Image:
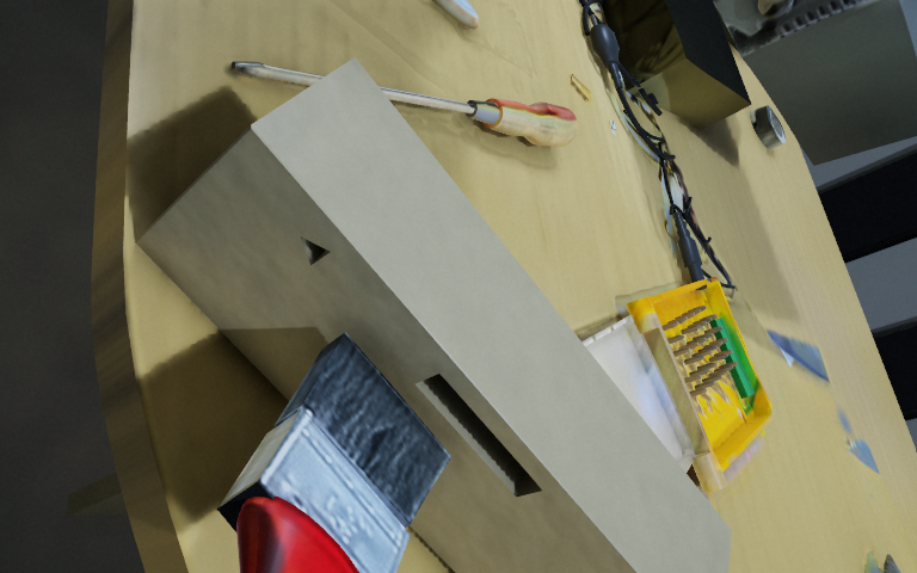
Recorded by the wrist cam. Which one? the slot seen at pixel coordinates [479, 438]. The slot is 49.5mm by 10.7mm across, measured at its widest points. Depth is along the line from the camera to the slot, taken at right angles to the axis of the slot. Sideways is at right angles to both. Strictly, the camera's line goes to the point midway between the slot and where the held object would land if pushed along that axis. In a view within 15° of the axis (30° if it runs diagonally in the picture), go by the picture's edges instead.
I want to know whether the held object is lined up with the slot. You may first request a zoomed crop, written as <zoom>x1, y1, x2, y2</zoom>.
<zoom>220, 123, 670, 573</zoom>
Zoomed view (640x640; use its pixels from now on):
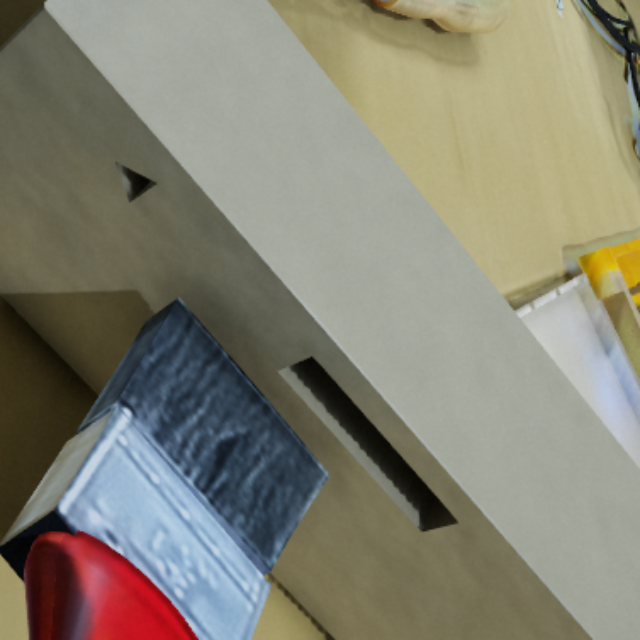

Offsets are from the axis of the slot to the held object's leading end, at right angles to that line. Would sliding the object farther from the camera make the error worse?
No

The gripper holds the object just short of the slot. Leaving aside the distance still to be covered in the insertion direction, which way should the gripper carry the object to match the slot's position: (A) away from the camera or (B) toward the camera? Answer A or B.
A

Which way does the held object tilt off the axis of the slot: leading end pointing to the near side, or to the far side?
Far side

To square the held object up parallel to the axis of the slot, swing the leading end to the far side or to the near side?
Near side

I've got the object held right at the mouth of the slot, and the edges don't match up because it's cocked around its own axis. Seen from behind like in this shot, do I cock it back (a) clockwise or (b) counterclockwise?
a

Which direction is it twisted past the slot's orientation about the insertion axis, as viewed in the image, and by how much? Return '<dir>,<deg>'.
counterclockwise,2

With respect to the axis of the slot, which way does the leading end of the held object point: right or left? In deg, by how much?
Left, 5 degrees

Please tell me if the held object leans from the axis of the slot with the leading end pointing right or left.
Left
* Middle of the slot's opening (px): (369, 448)
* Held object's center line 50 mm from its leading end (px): (166, 542)
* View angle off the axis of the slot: 51 degrees
